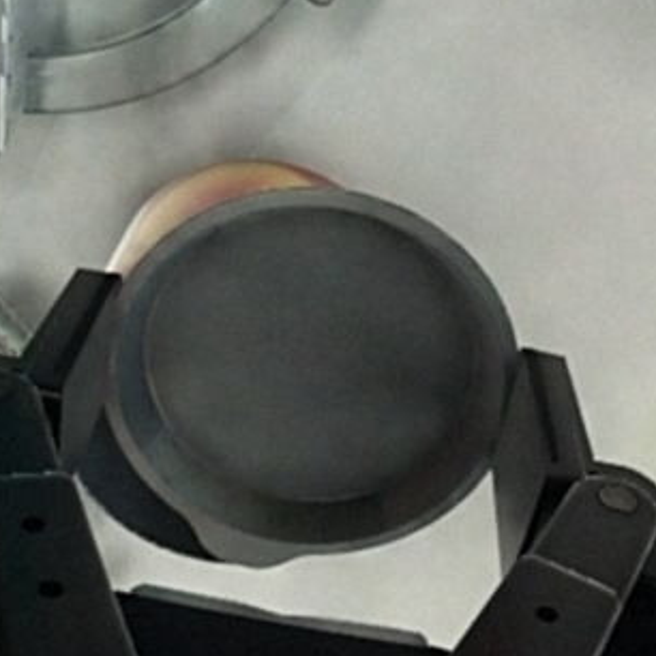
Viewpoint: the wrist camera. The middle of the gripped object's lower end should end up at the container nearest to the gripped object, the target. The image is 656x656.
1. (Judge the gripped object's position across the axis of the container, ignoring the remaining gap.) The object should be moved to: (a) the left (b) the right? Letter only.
a

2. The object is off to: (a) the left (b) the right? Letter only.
b

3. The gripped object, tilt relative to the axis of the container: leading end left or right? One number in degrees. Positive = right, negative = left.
-1

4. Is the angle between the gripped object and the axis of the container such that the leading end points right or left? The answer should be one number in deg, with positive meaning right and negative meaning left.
-1

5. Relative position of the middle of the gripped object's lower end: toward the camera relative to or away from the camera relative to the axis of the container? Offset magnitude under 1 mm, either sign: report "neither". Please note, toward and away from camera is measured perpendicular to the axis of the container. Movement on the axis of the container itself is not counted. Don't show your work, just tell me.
toward
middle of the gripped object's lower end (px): [310, 362]
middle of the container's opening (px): [223, 428]
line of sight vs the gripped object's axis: 29 degrees
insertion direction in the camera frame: [0.08, -0.38, 0.92]
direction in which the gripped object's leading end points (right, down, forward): [0.06, -0.38, 0.92]
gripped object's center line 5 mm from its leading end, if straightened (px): [308, 377]
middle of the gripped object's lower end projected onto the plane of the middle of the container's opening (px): [312, 346]
